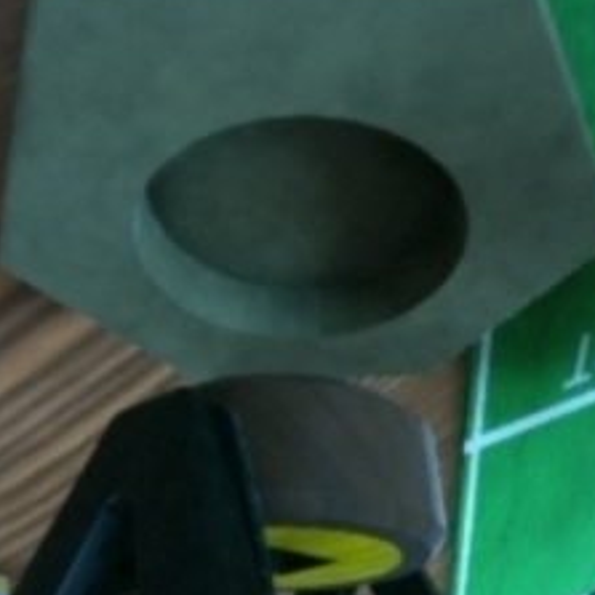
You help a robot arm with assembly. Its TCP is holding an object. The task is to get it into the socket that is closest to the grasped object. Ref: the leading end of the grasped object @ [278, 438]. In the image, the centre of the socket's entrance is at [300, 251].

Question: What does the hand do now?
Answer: Shift the object 4 mm to the right and 24 mm nearer to the camera. Then push it straight in.
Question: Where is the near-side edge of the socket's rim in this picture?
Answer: [304, 114]
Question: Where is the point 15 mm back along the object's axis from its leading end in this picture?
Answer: [277, 527]
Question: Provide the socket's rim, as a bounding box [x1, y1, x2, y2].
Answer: [134, 116, 468, 338]
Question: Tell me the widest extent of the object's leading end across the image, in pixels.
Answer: 292 px
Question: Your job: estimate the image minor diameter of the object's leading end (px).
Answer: 118 px
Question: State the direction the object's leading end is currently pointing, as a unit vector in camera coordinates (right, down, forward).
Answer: [-0.01, -0.82, 0.58]
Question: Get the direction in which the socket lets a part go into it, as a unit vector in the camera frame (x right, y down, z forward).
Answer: [0.00, -0.82, 0.57]
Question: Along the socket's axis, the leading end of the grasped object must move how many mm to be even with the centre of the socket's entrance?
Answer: 22 mm
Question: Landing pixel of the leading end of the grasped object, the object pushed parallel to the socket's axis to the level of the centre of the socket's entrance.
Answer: [279, 332]
